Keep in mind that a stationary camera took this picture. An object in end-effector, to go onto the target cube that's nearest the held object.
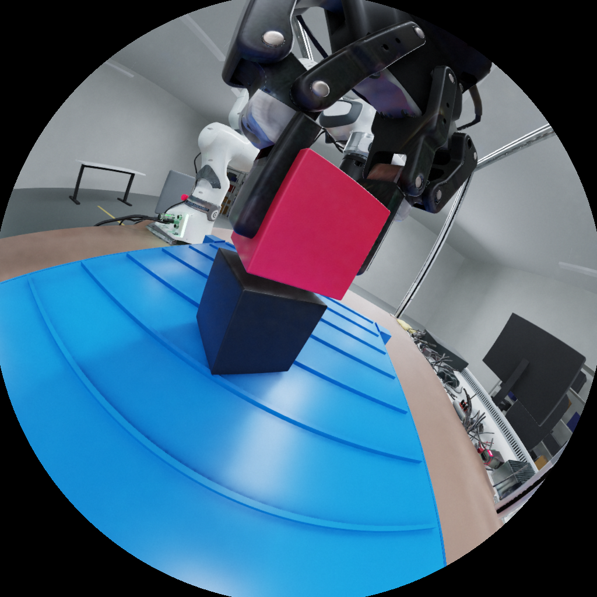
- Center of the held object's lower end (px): (281, 266)
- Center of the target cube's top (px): (270, 274)
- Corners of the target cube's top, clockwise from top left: (218, 246), (285, 266), (329, 306), (243, 289)
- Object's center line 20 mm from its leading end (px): (306, 216)
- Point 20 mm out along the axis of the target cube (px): (294, 226)
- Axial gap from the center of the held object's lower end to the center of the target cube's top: 5.1 mm
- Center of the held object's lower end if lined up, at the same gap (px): (276, 262)
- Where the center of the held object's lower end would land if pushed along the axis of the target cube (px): (275, 278)
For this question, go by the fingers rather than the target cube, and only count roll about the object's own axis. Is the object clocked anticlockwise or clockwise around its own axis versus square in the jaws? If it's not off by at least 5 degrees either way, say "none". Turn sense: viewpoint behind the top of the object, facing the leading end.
none
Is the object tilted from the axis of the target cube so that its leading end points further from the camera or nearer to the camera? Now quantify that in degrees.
0 degrees
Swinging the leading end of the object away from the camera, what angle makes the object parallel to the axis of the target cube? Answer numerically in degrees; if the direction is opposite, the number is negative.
0
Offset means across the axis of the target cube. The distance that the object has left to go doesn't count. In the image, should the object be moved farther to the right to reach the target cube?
No
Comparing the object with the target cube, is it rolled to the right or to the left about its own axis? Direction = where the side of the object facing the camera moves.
Left
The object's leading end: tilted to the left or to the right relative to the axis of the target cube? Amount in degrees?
0 degrees
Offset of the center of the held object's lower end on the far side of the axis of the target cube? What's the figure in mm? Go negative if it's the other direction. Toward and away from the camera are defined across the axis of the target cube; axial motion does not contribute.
-2.2
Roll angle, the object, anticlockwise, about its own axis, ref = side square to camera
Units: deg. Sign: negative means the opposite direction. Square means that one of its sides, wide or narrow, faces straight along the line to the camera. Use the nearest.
+28
